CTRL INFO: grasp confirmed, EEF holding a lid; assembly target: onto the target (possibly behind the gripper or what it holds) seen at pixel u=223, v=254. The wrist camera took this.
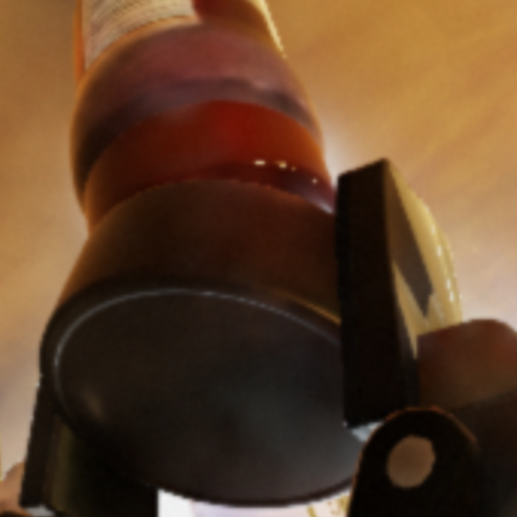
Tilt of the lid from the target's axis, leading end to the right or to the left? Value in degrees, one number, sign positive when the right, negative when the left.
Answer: 20
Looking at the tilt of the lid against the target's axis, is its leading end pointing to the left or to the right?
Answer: Right
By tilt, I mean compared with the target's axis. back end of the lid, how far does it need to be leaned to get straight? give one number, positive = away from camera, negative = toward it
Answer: +15°
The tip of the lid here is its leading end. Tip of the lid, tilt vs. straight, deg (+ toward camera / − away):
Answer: -15°
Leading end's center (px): (239,315)
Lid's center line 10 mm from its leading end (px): (228,365)
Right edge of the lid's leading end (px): (410,310)
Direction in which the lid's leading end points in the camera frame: [0.05, -0.64, 0.77]
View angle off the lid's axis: 46 degrees
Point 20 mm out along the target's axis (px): (253,361)
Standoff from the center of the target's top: 1.2 cm
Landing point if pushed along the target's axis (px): (222,252)
